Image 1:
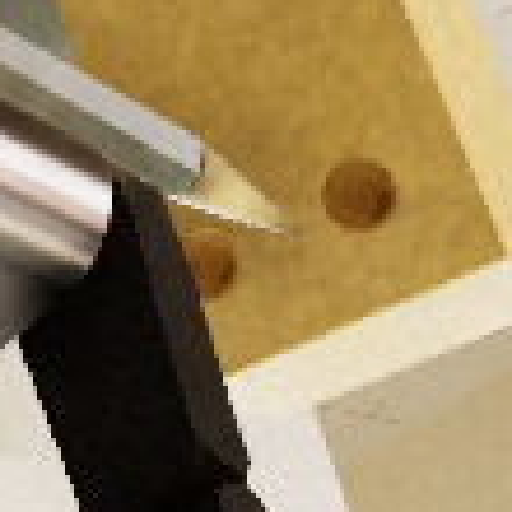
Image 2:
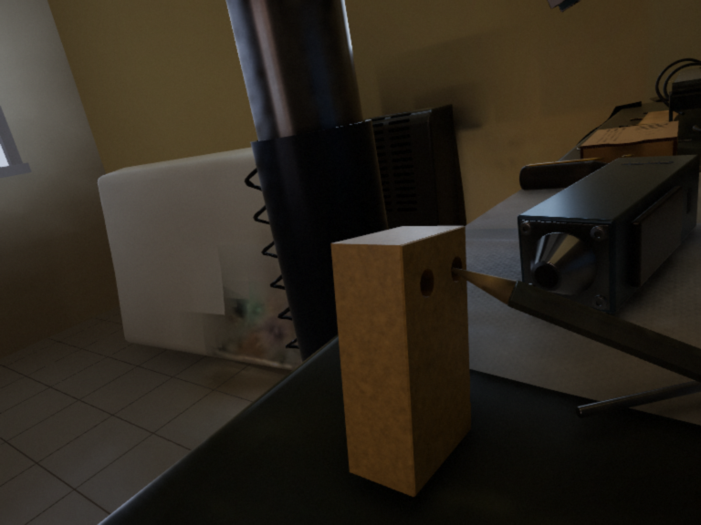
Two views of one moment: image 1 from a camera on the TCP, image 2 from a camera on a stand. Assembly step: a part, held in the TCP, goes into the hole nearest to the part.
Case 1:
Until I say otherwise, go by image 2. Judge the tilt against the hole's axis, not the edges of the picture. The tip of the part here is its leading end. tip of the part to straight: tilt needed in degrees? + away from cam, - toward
+17°
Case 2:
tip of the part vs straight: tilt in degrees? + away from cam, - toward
-17°
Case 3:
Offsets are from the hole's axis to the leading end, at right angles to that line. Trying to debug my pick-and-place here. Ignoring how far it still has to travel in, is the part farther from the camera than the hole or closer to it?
Farther
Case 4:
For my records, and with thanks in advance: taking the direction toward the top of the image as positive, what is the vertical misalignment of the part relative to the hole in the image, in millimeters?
+4.1 mm
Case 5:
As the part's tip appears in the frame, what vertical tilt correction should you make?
Tip tilted down
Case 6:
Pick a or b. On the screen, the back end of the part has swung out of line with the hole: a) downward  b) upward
a
